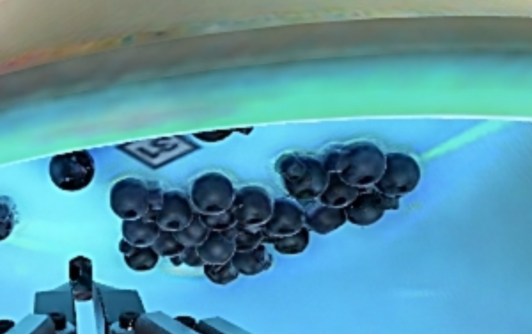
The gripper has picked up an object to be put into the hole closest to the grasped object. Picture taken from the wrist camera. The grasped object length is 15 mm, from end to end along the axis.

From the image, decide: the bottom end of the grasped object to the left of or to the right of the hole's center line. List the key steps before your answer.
Leading end at (79, 256), hole at (72, 184)
Gap along the axis ≈ 30.9 mm
Pushed straight in, it lands at (76, 181)
Its miss has a component of 4.4 px right
Scale that way ≈ 2.62 px/mm
Offset = 4.4 / 2.62 = 1.7 mm
Answer: Right
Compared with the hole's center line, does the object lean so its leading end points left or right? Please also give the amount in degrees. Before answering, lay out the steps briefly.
Leading end at (79, 256)
10 mm back along its center line: (81, 282)
If it were straight, that would be at (81, 282)
The difference has a component of 0.2 px right
At about 2.85 px/mm, that's 0.2 / 2.85 = 0.1 mm
Its back end leans asin(0.1 / 10) = 1° that way, so its leading end points left
Answer: Left, 1 degree
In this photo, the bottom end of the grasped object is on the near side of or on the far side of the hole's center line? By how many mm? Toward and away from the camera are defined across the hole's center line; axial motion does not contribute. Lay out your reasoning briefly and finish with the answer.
Leading end at (79, 256), hole at (72, 184)
Gap along the axis ≈ 30.9 mm
Pushed straight in, it lands at (76, 181)
Its miss has a component of 2.2 px to the near side
Scale that way ≈ 1.3 px/mm
Offset = 2.2 / 1.3 = 1.7 mm
Answer: Near side, 1.7 mm
